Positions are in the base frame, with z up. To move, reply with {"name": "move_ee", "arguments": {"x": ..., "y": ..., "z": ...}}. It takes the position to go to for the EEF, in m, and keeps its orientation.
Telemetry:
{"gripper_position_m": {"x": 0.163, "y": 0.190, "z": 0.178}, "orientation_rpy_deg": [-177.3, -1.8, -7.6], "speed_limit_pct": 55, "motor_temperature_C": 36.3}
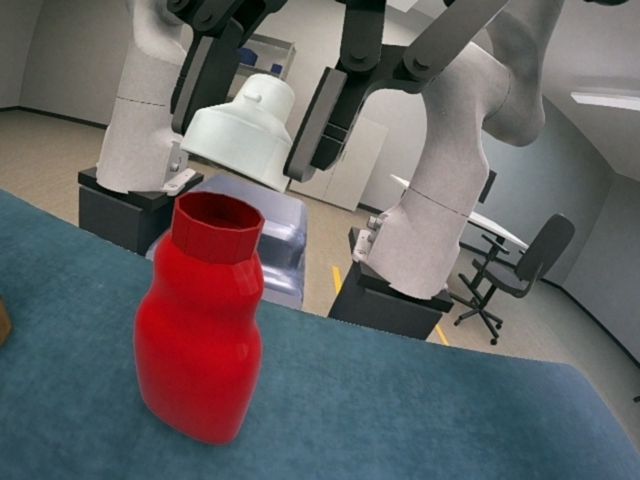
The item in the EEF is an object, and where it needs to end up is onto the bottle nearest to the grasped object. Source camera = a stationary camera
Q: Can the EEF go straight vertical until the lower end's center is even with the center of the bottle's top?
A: {"name": "move_ee", "arguments": {"x": 0.163, "y": 0.190, "z": 0.163}}

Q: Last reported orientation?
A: [-177.3, -1.8, -7.6]

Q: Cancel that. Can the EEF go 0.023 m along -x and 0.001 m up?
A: {"name": "move_ee", "arguments": {"x": 0.140, "y": 0.190, "z": 0.179}}
